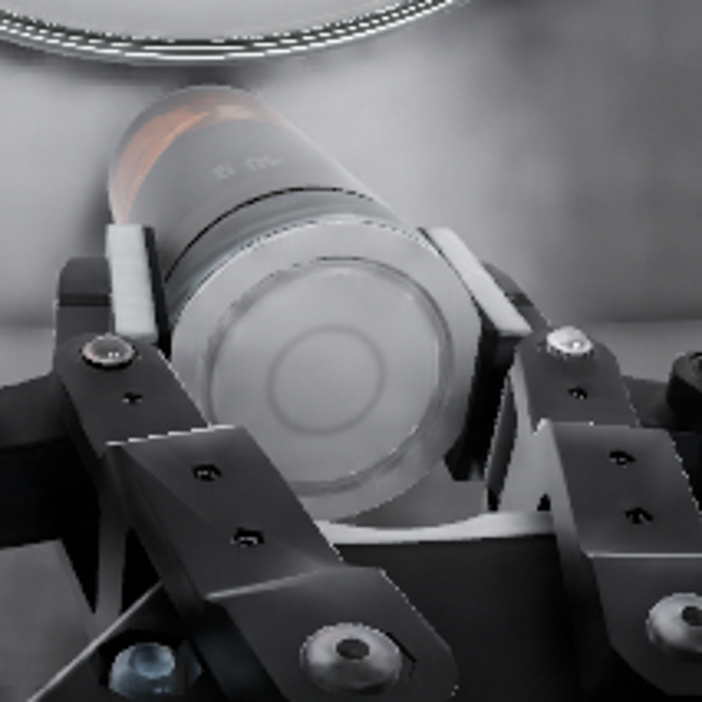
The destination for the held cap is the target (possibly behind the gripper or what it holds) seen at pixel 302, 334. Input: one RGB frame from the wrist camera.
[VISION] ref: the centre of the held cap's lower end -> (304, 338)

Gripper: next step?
Swing the held cap's tail end 3.0° up in the image, pivoting on its leading end. Then guide it straight on.

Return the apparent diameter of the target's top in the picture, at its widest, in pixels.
304 px

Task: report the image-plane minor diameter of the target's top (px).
272 px

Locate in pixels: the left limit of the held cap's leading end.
(149, 342)

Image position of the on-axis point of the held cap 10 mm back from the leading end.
(321, 372)

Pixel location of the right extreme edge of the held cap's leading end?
(451, 332)

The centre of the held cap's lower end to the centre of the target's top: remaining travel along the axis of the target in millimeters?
2.3 mm

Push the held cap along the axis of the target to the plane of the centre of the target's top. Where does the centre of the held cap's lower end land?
(301, 332)
